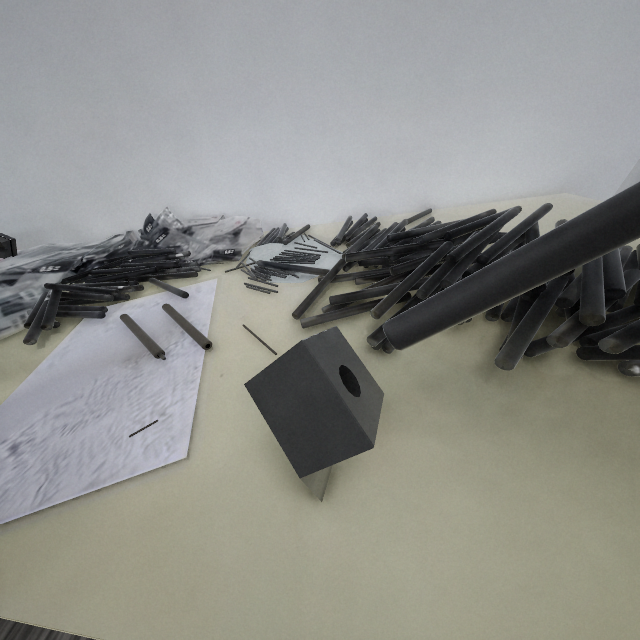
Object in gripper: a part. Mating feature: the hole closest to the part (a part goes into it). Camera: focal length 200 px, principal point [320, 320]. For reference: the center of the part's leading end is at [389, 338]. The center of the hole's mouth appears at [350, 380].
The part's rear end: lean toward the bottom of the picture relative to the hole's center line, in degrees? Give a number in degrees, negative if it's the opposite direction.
5
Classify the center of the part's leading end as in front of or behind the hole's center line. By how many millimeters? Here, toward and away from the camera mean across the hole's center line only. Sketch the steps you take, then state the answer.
Leading end at [389, 338], hole at [350, 380]
Gap along the axis ≈ 21.8 mm
Pushed straight in, it lands at [340, 368]
Its miss has a component of 2.2 px toward the viewer
Scale that way ≈ 1.06 px/mm
Offset = 2.2 / 1.06 = 2.1 mm
Final answer: in front, 2.1 mm
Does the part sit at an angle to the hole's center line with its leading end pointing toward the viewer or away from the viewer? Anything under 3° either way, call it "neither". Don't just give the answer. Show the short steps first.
If it were straight, the part would be seen about 81° from end-on
It's seen about 81° from end-on
Its rear end leans 81 - 81 = 0°
Final answer: neither
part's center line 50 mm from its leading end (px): [571, 244]
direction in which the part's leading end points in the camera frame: [-0.77, 0.50, 0.39]
